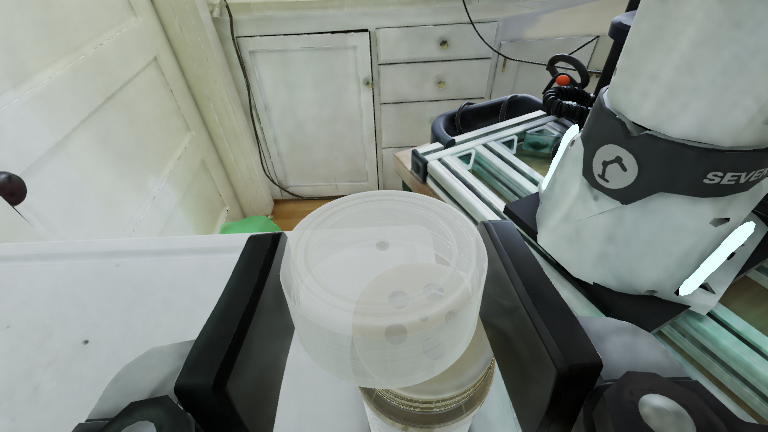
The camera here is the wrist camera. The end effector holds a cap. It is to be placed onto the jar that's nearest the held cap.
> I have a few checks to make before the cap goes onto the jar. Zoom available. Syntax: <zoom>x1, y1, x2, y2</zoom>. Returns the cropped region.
<zoom>160, 12, 580, 432</zoom>
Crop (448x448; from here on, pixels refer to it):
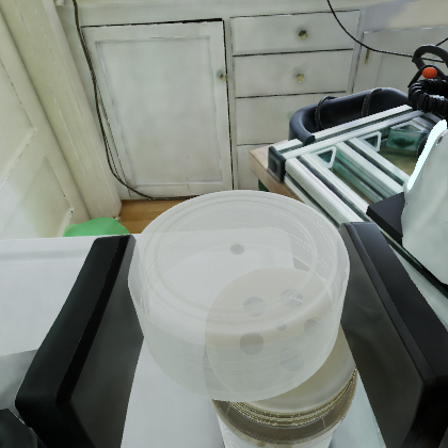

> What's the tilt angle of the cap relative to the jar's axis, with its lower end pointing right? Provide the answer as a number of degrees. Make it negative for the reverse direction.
0

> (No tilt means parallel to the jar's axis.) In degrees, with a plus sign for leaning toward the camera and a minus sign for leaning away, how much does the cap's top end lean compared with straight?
-6°

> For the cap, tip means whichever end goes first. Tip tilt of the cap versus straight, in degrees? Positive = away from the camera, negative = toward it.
-6°

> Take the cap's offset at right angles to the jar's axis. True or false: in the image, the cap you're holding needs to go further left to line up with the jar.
False

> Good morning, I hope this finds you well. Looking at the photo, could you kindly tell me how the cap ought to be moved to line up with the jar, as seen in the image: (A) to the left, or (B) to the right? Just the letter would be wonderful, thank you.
B

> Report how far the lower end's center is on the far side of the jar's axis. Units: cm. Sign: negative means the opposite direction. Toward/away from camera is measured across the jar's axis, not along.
-0.25

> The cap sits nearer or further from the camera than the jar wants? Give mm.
Nearer, 2.5 mm.

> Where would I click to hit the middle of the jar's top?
[281, 325]

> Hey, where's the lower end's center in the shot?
[240, 306]

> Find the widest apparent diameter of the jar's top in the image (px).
158

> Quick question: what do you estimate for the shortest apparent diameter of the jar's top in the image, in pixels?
140

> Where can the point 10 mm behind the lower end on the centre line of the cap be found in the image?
[238, 275]

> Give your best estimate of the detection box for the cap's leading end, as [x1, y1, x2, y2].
[143, 243, 338, 401]

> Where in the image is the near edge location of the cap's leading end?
[235, 402]

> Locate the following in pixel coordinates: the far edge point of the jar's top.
[277, 264]

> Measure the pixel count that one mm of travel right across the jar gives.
3.9

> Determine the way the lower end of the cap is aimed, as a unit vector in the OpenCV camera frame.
[0.03, 0.80, 0.60]

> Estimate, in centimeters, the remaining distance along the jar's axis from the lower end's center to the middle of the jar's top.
1.26 cm

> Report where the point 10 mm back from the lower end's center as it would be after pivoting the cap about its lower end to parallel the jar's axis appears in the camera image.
[238, 279]

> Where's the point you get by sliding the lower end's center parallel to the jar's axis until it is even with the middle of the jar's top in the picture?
[242, 334]
